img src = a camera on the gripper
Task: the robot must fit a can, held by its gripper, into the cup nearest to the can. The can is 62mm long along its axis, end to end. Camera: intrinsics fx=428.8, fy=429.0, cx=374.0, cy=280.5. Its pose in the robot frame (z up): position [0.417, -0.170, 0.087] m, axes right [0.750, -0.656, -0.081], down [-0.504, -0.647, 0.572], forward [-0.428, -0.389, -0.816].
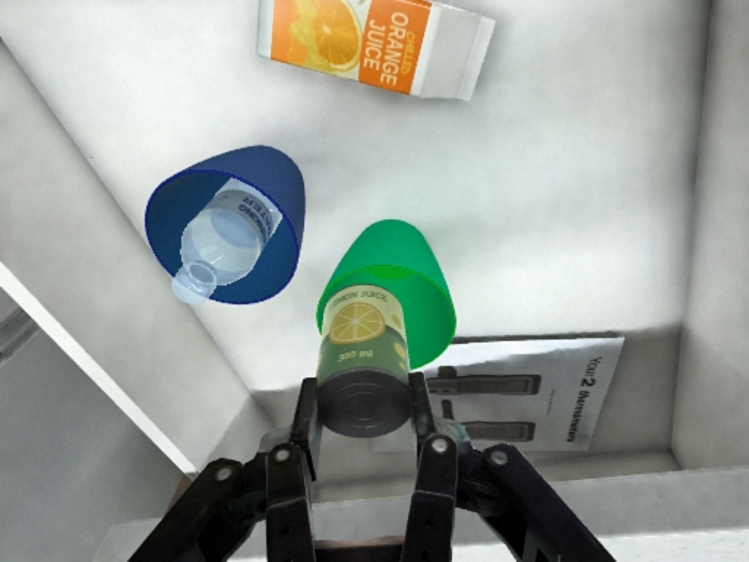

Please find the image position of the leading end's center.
(363, 314)

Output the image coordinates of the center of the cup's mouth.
(385, 324)

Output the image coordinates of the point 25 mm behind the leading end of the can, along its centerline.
(363, 346)

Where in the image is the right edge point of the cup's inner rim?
(452, 332)

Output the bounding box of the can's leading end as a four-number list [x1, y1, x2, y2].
[324, 282, 402, 343]

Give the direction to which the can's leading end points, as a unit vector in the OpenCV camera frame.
[-0.02, -0.56, 0.83]

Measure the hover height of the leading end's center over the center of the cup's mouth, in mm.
3.1 mm

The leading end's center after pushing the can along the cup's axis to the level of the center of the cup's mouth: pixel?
(364, 311)

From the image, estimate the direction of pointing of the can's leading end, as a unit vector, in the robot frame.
[-0.09, 0.05, -0.99]

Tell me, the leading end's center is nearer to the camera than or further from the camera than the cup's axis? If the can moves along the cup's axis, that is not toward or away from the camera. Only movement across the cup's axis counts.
Nearer

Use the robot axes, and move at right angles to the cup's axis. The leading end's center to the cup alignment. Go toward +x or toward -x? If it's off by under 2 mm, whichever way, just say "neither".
+x

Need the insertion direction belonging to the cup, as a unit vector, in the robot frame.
[0.00, 0.00, -1.00]

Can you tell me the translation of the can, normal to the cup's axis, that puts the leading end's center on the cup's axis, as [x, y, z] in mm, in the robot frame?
[3.2, -14.4, 0.0]

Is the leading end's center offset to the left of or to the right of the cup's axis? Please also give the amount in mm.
Left, 12.6 mm

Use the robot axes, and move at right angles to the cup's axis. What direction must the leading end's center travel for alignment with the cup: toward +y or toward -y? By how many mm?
-y, 14.4 mm

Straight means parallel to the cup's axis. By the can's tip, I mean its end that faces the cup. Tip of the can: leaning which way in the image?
Left

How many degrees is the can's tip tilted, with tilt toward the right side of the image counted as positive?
-6°

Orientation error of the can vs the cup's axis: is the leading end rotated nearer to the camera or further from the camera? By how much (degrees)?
Further, 2 degrees
